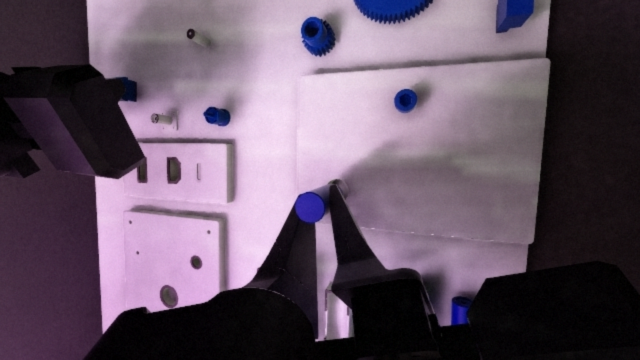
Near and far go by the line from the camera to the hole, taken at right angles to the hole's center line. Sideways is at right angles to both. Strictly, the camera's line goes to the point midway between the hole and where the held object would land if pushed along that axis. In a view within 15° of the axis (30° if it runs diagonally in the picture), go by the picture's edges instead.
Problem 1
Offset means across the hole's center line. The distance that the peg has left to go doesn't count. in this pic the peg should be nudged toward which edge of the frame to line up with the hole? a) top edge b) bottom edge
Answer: a

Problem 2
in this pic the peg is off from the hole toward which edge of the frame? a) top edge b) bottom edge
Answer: b

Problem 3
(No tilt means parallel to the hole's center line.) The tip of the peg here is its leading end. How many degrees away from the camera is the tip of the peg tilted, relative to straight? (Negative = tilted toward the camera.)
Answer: 2°

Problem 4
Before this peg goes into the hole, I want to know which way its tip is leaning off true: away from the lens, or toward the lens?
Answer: Away from the lens

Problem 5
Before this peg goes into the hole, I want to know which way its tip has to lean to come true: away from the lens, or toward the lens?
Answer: Toward the lens

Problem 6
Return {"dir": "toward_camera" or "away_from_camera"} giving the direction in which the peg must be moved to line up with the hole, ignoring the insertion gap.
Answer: {"dir": "toward_camera"}

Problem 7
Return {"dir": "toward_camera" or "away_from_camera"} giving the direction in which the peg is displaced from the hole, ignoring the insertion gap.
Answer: {"dir": "away_from_camera"}
